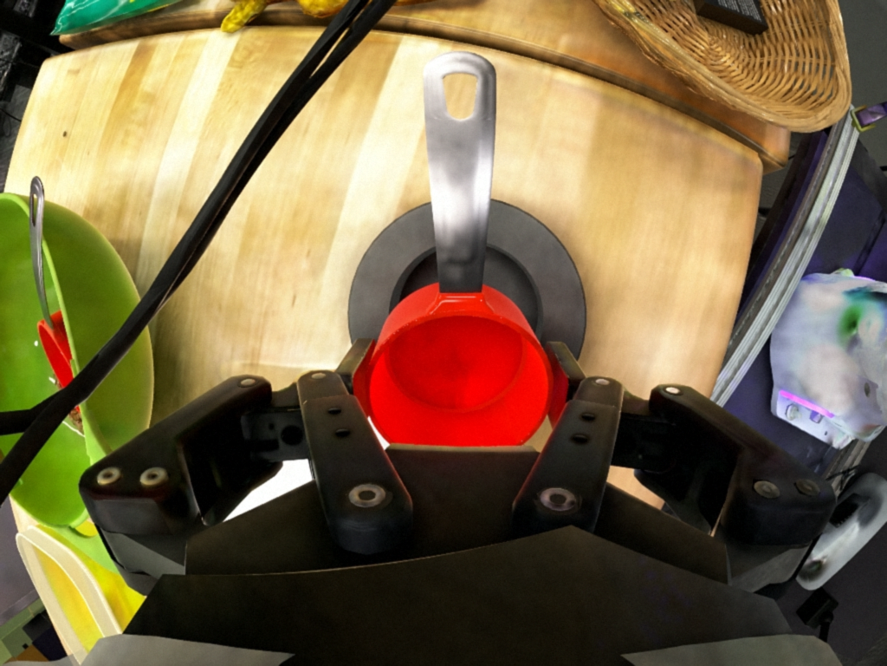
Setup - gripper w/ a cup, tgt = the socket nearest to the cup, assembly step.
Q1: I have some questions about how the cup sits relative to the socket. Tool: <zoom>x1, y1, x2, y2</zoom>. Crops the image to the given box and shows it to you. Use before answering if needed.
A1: <zoom>250, 100, 660, 510</zoom>
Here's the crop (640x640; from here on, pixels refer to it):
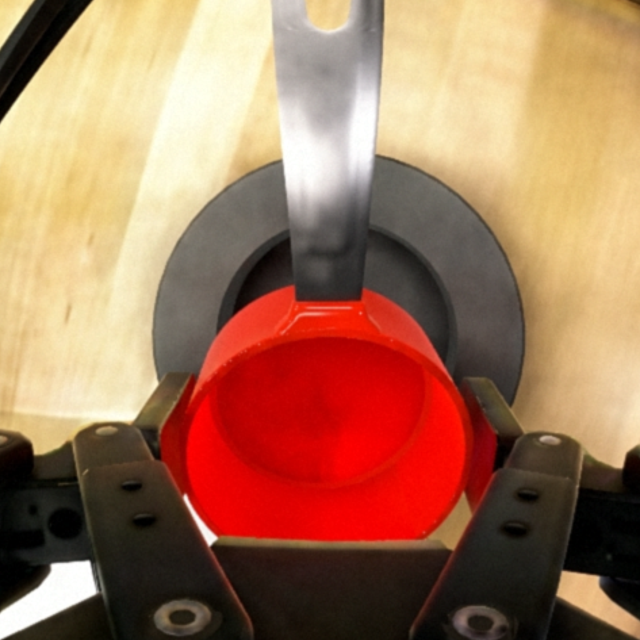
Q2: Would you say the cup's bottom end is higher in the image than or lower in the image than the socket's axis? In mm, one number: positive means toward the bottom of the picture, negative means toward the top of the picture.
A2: +12.1
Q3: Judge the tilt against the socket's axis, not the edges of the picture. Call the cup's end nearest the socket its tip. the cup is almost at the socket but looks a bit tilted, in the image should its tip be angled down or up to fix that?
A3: its tip should be angled down.
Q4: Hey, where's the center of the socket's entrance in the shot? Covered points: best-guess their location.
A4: [335, 341]
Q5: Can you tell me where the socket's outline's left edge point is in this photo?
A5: [216, 340]
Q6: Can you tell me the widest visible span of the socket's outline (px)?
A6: 242
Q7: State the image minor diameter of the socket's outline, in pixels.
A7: 239
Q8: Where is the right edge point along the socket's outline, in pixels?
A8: [457, 343]
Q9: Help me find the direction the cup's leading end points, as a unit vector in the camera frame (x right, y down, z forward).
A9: [-0.01, -0.43, 0.90]
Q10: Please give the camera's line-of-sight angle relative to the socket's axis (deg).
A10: 7
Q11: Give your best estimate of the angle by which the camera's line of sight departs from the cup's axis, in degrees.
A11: 28
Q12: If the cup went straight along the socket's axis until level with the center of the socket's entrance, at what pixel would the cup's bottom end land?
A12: [324, 386]
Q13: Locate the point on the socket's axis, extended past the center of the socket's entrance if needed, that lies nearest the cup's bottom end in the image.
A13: [333, 346]
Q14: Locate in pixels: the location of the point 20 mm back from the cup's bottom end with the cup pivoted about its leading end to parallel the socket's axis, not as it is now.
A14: [313, 410]
